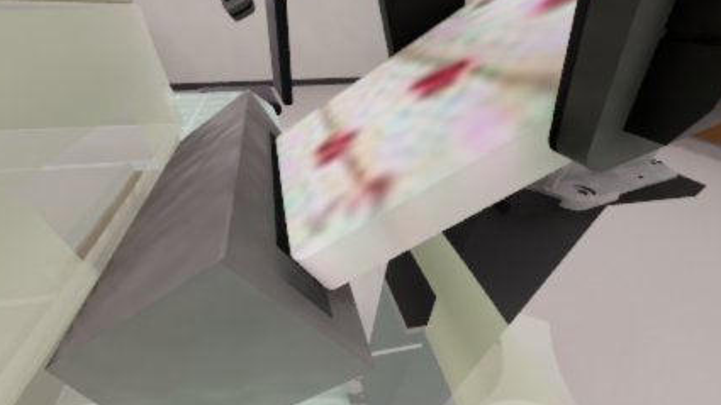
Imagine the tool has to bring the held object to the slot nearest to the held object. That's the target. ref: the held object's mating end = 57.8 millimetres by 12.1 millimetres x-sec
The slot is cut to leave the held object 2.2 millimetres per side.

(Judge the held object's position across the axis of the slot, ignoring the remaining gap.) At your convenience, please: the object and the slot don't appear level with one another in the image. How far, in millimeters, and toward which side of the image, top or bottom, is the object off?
Toward the bottom, 2.4 mm

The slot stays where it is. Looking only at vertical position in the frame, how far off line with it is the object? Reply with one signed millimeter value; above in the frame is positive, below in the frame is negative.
-2.4 mm

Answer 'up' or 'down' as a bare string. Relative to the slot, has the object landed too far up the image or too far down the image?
down

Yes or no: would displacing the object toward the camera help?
No

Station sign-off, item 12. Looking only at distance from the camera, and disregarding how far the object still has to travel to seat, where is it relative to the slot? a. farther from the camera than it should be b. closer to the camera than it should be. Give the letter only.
b
